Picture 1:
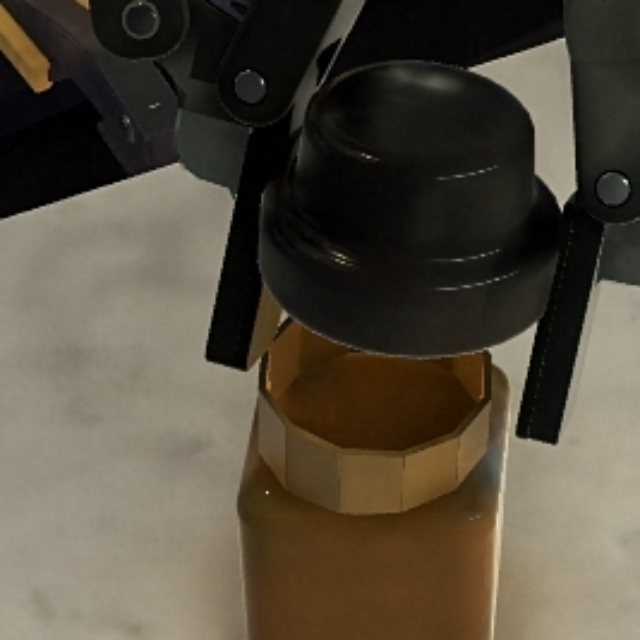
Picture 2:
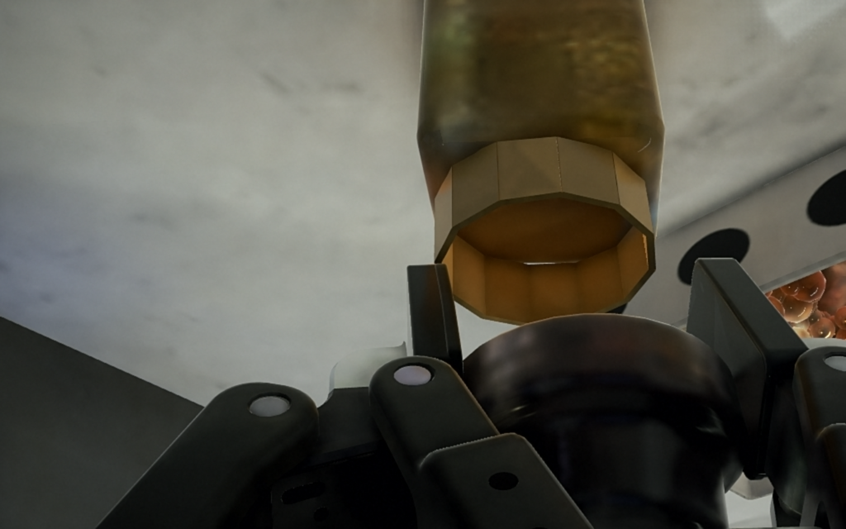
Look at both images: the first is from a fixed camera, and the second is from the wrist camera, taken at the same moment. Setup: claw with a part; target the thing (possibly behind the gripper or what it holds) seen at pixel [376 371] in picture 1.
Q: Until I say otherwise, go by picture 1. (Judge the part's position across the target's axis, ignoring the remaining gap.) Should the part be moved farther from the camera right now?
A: Yes
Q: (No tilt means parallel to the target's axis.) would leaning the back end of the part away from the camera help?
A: no
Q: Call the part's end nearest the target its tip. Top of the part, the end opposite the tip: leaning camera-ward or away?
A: Away
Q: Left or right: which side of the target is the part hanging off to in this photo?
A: right
